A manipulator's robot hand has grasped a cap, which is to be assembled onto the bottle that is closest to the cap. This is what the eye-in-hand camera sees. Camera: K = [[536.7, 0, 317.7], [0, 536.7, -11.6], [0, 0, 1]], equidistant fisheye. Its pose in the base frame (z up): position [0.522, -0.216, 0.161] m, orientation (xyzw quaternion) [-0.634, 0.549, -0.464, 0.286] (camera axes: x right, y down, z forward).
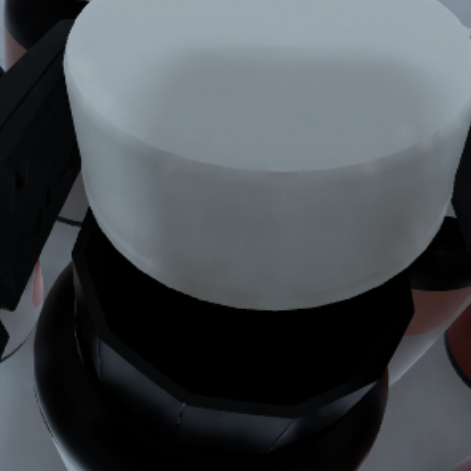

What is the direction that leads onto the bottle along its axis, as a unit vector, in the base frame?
[0.00, 0.00, -1.00]

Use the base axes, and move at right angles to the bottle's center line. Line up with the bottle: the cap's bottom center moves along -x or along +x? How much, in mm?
13.1 mm -x

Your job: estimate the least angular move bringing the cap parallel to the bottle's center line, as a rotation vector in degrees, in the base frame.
[11, 0, 0]

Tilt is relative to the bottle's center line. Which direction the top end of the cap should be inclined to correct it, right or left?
It should be inclined to the right.

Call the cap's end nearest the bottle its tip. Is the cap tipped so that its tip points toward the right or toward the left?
Its tip points toward the right.

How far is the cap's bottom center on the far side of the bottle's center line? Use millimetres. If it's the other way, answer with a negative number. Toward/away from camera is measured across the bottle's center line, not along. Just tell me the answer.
12.9

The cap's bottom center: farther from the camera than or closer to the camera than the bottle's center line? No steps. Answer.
Farther
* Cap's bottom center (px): [268, 151]
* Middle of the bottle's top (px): [250, 257]
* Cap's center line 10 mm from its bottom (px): [271, 90]
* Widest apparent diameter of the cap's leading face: 366 px
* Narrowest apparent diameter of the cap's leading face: 254 px
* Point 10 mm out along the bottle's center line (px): [268, 206]
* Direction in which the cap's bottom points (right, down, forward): [-0.08, 0.90, 0.42]
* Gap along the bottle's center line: 6.0 mm
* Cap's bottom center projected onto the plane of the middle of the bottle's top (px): [259, 182]
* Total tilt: 11.2°
